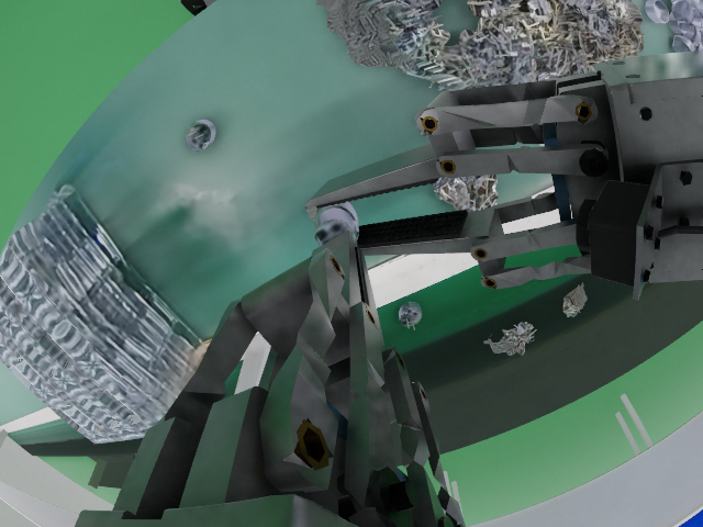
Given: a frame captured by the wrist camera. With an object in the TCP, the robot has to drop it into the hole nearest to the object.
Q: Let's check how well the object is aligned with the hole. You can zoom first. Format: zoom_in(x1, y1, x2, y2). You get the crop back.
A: zoom_in(270, 190, 380, 300)
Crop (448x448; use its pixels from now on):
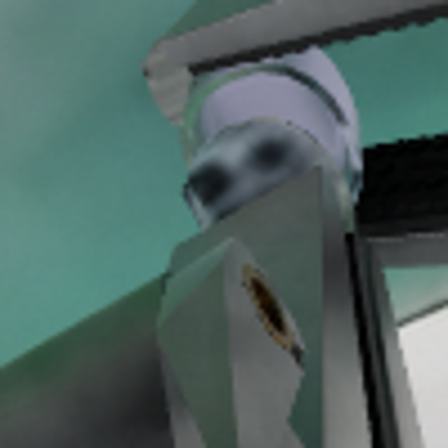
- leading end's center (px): (271, 202)
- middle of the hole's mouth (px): (272, 155)
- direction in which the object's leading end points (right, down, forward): [-0.03, -0.42, 0.91]
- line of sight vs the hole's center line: 26°
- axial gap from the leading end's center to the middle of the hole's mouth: 6.8 mm
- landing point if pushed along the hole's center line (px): (273, 179)
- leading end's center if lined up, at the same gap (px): (271, 178)

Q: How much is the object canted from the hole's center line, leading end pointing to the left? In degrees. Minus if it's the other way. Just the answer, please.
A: 1

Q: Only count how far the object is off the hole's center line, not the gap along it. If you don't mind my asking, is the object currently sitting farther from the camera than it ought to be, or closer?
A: farther
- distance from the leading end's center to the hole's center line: 3.5 mm
